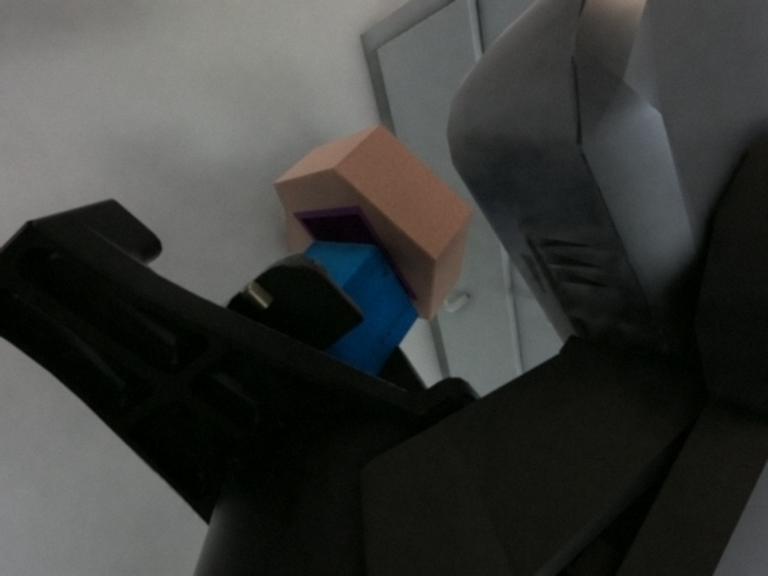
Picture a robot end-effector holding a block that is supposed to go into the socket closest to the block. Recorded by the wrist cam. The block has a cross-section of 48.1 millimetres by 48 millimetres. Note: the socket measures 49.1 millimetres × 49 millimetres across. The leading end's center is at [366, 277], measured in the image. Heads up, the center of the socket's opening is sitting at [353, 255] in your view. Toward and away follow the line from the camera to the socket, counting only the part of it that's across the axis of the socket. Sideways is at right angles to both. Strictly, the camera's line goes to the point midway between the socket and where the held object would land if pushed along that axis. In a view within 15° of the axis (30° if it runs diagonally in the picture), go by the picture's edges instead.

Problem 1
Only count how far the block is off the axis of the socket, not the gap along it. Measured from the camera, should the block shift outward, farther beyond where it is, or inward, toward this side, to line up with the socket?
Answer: Inward
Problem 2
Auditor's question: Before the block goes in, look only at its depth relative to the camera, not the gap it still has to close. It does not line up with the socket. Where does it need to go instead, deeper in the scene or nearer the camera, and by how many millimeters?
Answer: Nearer the camera, 3.2 mm
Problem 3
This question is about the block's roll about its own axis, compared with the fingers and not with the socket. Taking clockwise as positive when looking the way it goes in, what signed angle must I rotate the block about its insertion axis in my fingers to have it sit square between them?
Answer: -14°
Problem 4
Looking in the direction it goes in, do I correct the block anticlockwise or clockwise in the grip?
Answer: anticlockwise
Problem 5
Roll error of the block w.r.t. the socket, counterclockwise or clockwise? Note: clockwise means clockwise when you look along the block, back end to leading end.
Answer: Clockwise
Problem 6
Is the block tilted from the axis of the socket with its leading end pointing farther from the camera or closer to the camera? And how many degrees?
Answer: 0 deg
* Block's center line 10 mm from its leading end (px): [355, 291]
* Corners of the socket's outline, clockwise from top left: [300, 218], [358, 213], [410, 294], [350, 283]
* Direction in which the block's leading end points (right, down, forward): [0.55, -0.72, 0.41]
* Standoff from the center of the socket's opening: 3.1 mm
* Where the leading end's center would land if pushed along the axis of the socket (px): [370, 272]
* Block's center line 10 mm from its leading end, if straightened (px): [354, 291]
